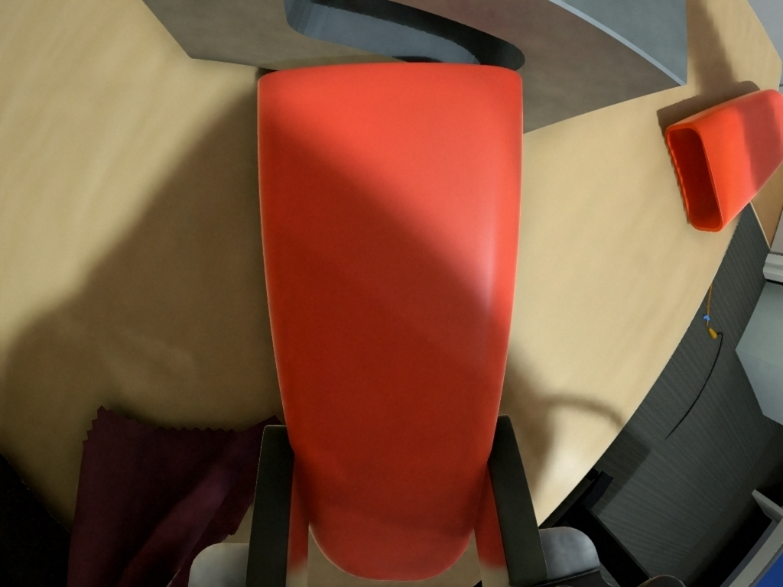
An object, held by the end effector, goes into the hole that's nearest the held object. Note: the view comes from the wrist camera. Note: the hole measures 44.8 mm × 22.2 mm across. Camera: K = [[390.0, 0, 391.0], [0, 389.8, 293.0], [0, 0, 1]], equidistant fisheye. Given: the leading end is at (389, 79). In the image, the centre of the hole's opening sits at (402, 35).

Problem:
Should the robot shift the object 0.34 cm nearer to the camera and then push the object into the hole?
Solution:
No. That move goes the wrong way. Swing the object's rear end 14.2° to the left and 5.8° nearer to the camera, pivoting on its leading end. Roll it 12.6° clockwise, as seen from its rear end. Move the object 0.34 cm further from the camera. Then push it straight in.

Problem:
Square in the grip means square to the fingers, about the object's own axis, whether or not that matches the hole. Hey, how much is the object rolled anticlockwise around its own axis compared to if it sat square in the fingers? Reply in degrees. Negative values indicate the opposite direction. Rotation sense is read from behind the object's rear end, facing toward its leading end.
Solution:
6.4

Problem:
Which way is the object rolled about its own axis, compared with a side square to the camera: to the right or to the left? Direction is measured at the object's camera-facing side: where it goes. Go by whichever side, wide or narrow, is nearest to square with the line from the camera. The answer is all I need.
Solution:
left

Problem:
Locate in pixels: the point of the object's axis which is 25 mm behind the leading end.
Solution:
(389, 222)

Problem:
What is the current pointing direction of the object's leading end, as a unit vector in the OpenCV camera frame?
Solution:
[0.00, -0.96, -0.28]

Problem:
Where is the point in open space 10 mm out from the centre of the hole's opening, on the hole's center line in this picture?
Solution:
(389, 81)

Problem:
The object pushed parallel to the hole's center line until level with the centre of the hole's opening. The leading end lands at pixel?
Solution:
(404, 27)

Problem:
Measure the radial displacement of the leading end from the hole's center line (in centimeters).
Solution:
0.34
